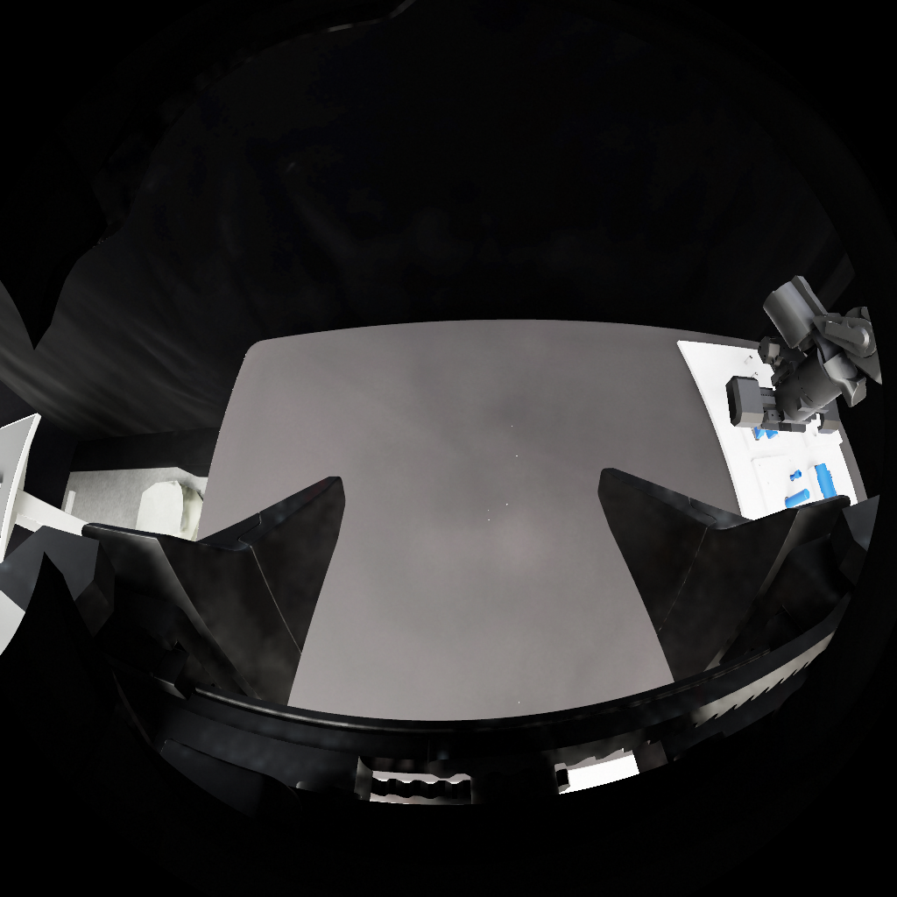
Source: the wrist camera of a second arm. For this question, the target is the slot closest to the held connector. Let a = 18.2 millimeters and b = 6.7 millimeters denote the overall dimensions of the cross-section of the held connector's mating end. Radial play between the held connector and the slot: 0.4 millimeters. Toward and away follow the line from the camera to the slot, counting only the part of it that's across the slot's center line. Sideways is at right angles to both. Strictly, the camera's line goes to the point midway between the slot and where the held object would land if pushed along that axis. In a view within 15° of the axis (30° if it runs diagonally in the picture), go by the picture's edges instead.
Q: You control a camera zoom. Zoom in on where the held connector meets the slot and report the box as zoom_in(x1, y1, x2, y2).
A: zoom_in(710, 380, 810, 480)
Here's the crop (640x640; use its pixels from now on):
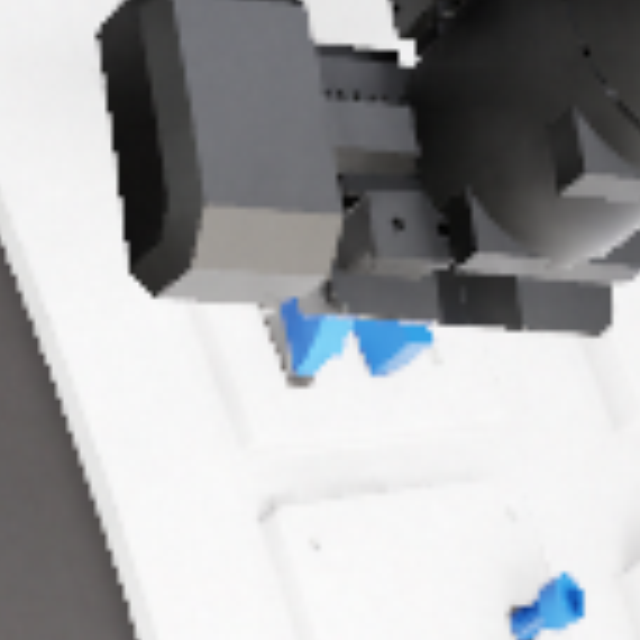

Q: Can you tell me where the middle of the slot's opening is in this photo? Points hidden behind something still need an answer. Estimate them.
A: [285, 341]

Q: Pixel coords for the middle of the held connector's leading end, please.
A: [298, 340]

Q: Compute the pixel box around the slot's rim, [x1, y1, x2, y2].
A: [262, 305, 308, 378]

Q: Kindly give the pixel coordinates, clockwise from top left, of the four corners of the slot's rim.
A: [262, 306], [280, 305], [308, 377], [290, 378]

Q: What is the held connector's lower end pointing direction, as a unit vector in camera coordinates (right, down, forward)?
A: [0.29, 0.49, 0.82]

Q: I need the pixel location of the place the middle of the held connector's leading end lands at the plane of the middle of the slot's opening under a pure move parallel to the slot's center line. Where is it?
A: [285, 350]

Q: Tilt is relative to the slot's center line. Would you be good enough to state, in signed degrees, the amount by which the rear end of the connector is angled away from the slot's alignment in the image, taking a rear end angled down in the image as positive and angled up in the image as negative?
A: -9.9°

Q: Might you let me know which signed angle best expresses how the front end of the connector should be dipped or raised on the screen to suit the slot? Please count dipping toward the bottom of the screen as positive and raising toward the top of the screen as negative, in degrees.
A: -9.9°

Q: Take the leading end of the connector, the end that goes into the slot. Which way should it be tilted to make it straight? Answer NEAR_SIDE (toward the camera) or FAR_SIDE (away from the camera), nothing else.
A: NEAR_SIDE

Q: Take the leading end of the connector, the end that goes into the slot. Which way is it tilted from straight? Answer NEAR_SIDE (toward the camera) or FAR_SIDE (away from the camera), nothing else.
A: FAR_SIDE

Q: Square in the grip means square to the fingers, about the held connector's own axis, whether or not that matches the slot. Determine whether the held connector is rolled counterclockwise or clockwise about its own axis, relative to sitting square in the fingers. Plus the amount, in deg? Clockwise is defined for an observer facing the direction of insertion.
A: Unclear from this view: somewhere between 29.0° clockwise and 3.0° counterclockwise. A closer look or another angle would help.

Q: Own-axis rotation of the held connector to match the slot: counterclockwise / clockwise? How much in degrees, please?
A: Unclear from this view: somewhere between 2.0° clockwise and 30.0° counterclockwise. A closer look or another angle would help.

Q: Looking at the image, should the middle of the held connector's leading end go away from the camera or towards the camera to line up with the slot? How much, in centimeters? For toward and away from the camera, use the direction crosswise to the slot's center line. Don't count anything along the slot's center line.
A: Hard to tell from this view: somewhere between 0.6 cm towards and 0.5 cm away. A closer look or another angle would help.
